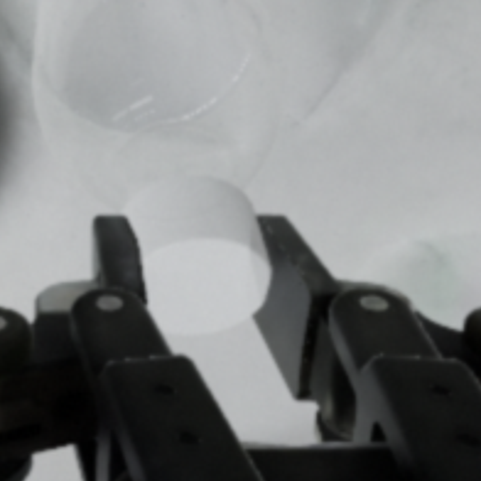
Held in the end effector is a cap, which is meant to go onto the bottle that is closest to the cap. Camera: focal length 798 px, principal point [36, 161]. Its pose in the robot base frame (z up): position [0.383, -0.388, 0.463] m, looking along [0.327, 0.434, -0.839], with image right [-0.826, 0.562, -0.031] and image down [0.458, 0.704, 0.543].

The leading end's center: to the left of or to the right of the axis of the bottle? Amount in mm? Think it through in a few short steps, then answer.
Leading end at [185, 227], bottle at [177, 183]
Gap along the axis ≈ 18.8 mm
Pushed straight on, it lands at [175, 178]
Its miss has a component of 1.1 px to the left
Scale that way ≈ 4.32 px/mm
Offset = 1.1 / 4.32 = 0.3 mm
Answer: 0.3 mm left

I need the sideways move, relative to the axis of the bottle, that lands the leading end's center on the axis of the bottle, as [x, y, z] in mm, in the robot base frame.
[0.3, 1.7, 0.0]

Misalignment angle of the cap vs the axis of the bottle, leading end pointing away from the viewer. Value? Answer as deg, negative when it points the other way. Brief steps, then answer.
If it were straight, the cap would be seen about 38° from end-on
It's seen about 46° from end-on
Its back end leans 46 - 38 = 8° away from the viewer, so its leading end points toward the viewer
Answer: -8

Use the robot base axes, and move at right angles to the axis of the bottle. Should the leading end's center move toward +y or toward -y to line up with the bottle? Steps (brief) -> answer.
Move to the right ≈ 0.3 mm, along [-0.94, 0.33, 0.00]
Move away from the viewer ≈ 1.7 mm, along [0.33, 0.94, 0.00]
y: 0.3 × 0.33 + 1.7 × 0.94 = 1.7 mm
Answer: +y

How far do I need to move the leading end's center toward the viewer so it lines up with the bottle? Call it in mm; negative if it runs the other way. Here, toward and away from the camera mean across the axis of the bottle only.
-1.7

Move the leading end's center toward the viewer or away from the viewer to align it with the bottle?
away

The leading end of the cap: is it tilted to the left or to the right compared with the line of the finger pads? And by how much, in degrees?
0°

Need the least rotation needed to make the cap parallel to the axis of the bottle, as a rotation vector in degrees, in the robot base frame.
[8, -3, 0]

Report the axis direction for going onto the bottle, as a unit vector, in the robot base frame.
[0.00, 0.00, -1.00]
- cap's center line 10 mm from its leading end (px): [192, 262]
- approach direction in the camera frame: [0.03, -0.54, 0.84]
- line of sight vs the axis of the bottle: 35°
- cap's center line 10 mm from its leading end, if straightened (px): [191, 257]
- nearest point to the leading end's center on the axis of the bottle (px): [187, 233]
